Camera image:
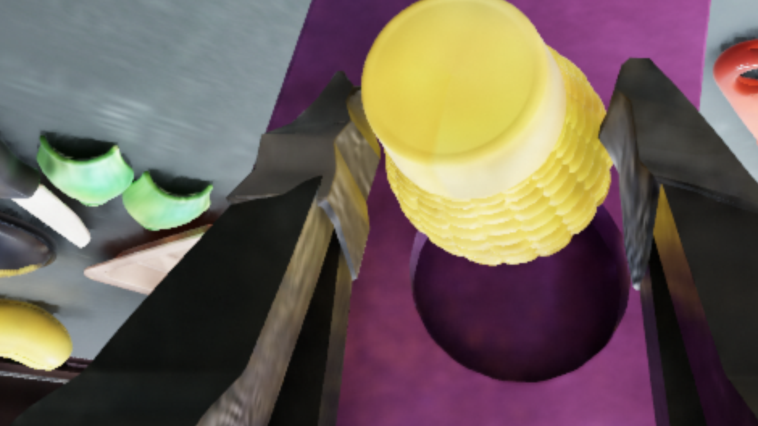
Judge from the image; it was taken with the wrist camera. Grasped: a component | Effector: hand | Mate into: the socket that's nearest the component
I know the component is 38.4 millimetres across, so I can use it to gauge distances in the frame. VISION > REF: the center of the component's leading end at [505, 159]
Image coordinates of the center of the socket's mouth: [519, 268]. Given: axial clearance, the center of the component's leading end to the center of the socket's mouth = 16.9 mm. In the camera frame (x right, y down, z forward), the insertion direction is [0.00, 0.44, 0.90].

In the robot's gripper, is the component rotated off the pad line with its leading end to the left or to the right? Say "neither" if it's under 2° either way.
right
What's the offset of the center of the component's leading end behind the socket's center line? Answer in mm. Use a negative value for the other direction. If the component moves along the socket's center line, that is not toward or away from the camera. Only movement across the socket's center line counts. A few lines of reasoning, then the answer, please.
Leading end at [505, 159], socket at [519, 268]
Gap along the axis ≈ 16.9 mm
Pushed straight in, it lands at [502, 193]
Its miss has a component of 71.1 px away from the viewer
Scale that way ≈ 5.01 px/mm
Offset = 71.1 / 5.01 = 14.2 mm
=> 14.2
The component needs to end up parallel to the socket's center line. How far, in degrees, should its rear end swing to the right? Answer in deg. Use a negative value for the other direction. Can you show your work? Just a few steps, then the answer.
Leading end at [505, 159]
30 mm back along its center line: [466, 98]
If it were straight, that would be at [513, 77]
The difference has a component of 43.3 px to the left
At about 6.86 px/mm, that's 43.3 / 6.86 = 6.3 mm
Its rear end leans asin(6.3 / 30) = 12° that way, so its leading end points to the right
=> 12
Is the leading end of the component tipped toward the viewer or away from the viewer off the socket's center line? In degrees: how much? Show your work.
Leading end at [505, 159]
30 mm back along its center line: [466, 98]
If it were straight, that would be at [513, 77]
The difference has a component of 23.5 px toward the viewer
At about 6.08 px/mm, that's 23.5 / 6.08 = 3.9 mm
Its rear end leans asin(3.9 / 30) = 7° that way, so its leading end points away from the viewer
=> away, 7°
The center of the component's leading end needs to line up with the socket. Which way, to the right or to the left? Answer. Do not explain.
right
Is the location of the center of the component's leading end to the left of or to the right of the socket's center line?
left
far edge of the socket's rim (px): [532, 166]
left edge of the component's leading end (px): [403, 151]
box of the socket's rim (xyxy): [409, 165, 629, 382]
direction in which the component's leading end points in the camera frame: [0.23, 0.34, 0.91]
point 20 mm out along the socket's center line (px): [526, 233]
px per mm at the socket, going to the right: 5.4
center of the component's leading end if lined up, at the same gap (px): [525, 239]
